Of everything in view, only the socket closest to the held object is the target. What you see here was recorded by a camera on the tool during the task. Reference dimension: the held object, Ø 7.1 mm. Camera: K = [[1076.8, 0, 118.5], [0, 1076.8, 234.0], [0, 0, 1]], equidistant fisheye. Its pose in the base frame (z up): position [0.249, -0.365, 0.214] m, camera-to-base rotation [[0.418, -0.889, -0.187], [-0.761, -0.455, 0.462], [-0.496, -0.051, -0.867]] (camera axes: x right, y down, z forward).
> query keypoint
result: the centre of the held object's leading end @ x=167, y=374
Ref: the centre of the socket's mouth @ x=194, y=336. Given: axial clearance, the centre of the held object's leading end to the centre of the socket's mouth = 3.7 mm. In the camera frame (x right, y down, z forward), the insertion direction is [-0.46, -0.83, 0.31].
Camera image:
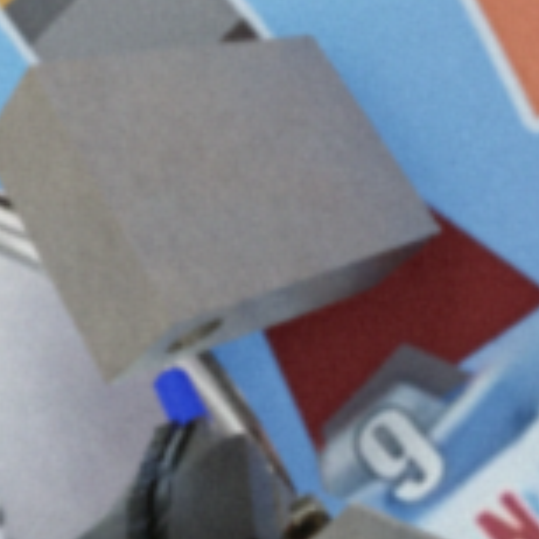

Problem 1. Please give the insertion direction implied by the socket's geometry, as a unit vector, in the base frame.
[0.48, 0.87, 0.00]
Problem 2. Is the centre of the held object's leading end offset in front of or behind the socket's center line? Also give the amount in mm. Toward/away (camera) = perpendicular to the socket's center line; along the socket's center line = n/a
Unclear from this view: probably between 4.0 mm in front and 8.0 mm behind. I'd look again from closer, or from another side.
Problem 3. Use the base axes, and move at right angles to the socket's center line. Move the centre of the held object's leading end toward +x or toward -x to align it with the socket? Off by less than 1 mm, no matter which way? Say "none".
+x
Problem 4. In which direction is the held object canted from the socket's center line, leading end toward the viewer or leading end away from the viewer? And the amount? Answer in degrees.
Away, 14°
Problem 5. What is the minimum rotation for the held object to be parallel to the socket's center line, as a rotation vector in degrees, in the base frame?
[12, -7, -4]
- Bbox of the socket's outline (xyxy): [165, 319, 223, 353]
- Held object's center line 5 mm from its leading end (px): x=180, y=400
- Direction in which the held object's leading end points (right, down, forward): [-0.38, -0.75, 0.53]
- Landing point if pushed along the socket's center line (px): x=156, y=354
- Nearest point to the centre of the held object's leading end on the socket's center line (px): x=205, y=356
